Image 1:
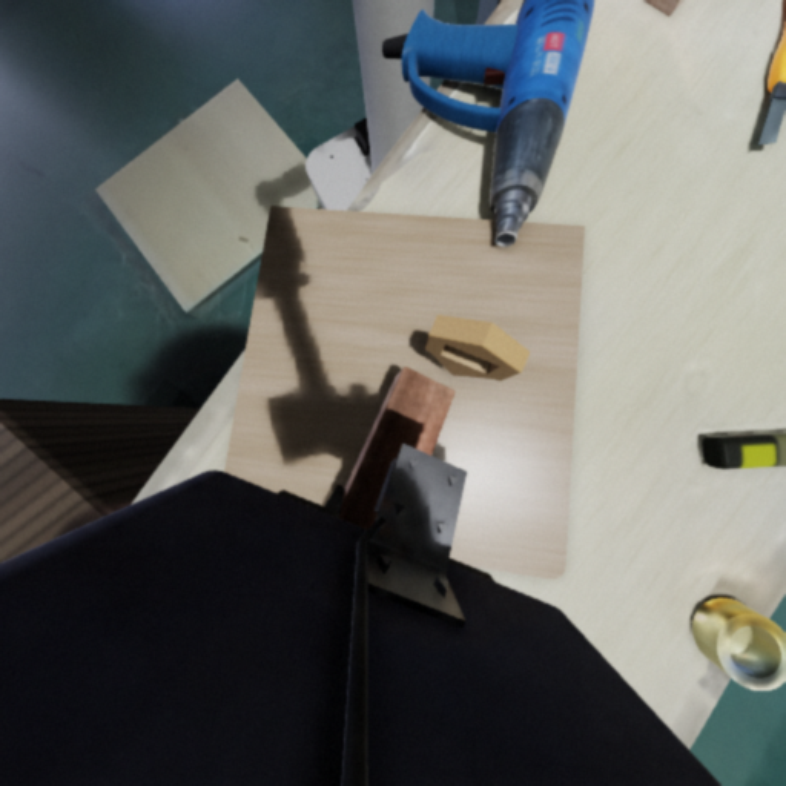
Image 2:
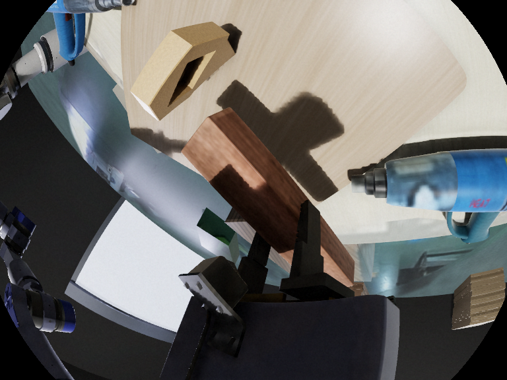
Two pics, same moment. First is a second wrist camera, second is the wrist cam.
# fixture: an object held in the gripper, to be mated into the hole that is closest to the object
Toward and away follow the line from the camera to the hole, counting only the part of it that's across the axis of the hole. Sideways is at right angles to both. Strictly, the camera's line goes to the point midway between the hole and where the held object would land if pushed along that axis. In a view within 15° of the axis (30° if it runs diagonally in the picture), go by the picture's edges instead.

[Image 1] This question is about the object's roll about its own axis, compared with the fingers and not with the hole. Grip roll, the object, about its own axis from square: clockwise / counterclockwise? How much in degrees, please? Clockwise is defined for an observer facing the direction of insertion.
Clockwise, 2°

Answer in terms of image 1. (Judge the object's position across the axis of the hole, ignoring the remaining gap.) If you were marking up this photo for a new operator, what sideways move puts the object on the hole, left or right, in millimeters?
Right, 23 mm

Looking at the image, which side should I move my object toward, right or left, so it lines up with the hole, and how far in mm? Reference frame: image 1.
Right, 23 mm

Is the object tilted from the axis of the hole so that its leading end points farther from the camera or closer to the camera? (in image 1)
Farther

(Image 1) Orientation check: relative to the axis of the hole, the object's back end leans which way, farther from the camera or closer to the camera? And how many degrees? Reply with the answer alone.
Closer, 10°

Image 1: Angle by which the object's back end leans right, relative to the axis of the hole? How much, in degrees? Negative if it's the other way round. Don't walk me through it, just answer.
2

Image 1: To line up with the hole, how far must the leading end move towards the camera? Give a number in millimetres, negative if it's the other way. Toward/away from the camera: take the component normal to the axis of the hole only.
-7

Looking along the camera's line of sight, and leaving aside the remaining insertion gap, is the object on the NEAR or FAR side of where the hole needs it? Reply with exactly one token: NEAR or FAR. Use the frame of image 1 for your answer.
NEAR

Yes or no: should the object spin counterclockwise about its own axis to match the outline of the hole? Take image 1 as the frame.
Yes

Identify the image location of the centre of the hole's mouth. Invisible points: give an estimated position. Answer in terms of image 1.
[467, 360]

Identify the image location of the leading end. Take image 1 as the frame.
[424, 382]

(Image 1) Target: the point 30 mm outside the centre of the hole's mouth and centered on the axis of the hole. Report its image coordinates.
[452, 396]

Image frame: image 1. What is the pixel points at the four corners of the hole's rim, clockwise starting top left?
[445, 344], [500, 366], [486, 374], [440, 354]

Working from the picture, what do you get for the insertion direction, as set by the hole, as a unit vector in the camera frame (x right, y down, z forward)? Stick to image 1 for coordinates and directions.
[0.41, -0.91, 0.06]

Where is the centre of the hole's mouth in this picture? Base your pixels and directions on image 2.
[190, 78]

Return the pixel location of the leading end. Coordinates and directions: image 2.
[204, 128]

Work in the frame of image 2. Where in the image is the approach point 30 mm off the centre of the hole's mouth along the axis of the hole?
[223, 105]

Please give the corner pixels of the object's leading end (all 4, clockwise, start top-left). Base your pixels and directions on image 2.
[207, 116], [230, 106], [202, 137], [180, 151]

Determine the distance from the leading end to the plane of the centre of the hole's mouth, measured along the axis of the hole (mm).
30 mm

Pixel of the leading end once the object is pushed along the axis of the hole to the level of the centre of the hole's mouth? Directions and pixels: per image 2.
[174, 103]

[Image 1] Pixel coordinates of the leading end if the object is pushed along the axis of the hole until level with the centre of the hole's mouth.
[440, 346]

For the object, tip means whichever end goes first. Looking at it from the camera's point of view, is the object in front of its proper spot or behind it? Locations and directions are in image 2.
behind

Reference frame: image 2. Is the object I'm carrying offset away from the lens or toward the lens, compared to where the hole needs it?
It's offset away from the lens.

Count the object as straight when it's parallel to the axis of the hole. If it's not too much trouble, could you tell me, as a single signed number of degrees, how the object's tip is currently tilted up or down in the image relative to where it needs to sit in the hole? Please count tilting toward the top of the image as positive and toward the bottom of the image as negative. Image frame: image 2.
+7°

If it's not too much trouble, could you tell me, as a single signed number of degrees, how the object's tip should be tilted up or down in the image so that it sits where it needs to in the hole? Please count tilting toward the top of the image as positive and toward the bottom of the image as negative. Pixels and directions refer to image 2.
-7°
